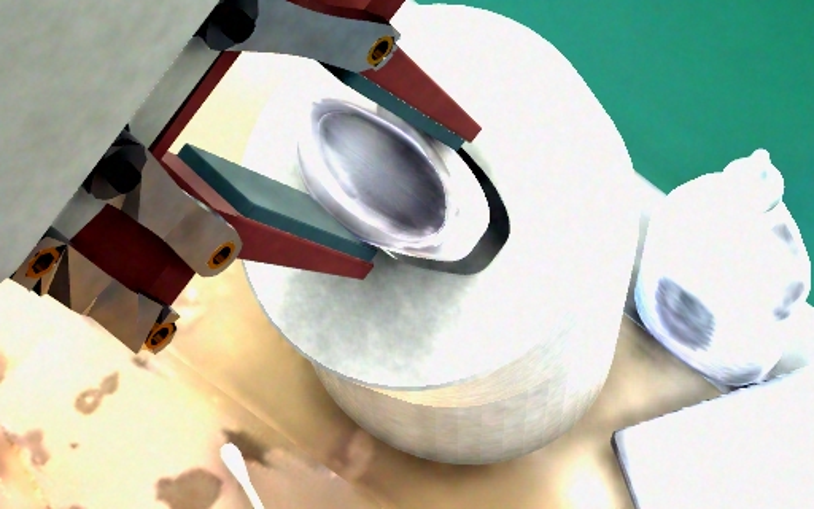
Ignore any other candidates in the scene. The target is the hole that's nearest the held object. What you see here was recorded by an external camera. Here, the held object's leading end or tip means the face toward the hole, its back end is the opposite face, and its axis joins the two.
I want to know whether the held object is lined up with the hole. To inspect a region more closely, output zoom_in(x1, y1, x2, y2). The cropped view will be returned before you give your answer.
zoom_in(290, 50, 620, 380)
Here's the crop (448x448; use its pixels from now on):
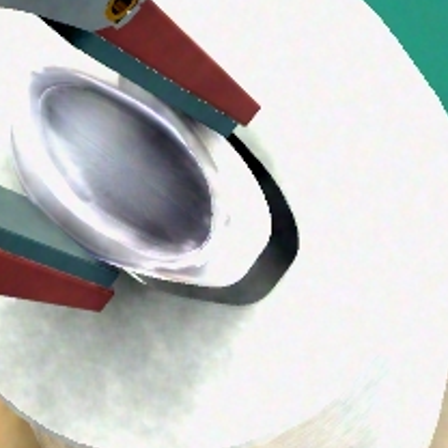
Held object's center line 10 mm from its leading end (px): [125, 166]
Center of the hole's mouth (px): [171, 193]
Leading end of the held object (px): [150, 179]
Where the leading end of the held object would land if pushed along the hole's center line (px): [161, 188]
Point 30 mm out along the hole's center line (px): [109, 146]

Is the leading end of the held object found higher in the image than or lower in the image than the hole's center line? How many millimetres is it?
1.1 mm higher
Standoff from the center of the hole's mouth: 5.7 mm
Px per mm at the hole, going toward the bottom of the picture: 5.9
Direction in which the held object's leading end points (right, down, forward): [0.39, 0.16, 0.90]

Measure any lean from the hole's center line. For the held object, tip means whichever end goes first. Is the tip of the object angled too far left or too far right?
Too far right

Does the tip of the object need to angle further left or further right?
Further left
